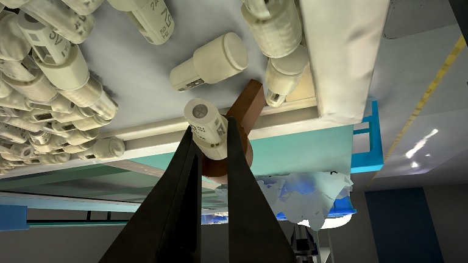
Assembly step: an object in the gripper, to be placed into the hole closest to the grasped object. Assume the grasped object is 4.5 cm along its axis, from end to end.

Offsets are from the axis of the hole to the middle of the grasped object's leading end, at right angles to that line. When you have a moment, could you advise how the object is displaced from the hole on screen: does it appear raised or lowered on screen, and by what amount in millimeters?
Lowered, 3.5 mm
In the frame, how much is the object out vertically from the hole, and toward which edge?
3.5 mm, toward the bottom edge
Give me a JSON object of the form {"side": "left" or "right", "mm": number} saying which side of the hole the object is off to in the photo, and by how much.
{"side": "right", "mm": 4.6}
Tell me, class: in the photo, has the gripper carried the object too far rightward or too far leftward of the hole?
It has carried it too far rightward.
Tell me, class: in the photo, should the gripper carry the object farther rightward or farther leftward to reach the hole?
It should carry it farther leftward.
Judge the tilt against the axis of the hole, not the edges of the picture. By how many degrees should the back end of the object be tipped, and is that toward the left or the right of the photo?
4°, toward the left.
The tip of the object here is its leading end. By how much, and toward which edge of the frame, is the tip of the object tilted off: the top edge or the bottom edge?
2° toward the bottom edge
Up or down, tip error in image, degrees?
Down 2°
